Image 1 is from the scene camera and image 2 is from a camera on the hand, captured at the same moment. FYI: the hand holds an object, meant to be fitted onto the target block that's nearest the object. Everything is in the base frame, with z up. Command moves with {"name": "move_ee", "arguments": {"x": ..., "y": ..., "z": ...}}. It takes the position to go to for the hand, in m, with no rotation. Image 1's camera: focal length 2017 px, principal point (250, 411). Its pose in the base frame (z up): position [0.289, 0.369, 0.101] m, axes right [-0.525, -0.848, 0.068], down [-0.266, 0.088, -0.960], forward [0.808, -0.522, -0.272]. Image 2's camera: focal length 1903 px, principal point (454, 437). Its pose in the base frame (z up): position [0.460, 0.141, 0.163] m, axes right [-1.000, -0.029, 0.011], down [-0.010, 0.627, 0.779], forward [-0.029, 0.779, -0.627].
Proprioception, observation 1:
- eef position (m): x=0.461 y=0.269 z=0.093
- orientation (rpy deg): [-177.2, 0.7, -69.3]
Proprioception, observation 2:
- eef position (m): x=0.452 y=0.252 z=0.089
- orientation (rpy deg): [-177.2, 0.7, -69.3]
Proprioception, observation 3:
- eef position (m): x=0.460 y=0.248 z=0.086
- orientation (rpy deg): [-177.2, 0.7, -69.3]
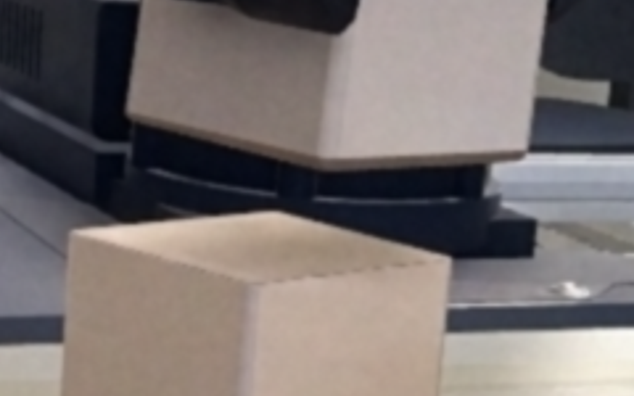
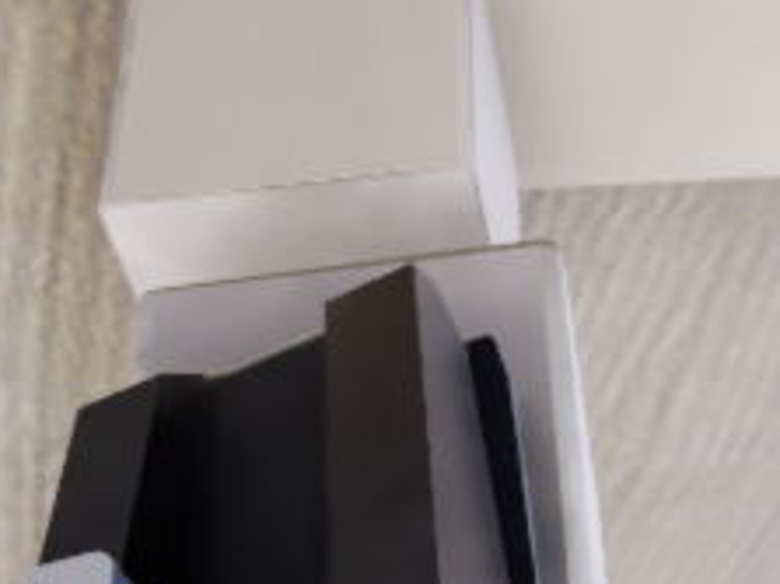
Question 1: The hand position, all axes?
x=0.460 y=0.248 z=0.086

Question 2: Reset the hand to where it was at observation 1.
{"name": "move_ee", "arguments": {"x": 0.461, "y": 0.269, "z": 0.093}}

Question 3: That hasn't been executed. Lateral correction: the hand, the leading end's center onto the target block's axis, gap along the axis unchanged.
{"name": "move_ee", "arguments": {"x": 0.464, "y": 0.252, "z": 0.086}}
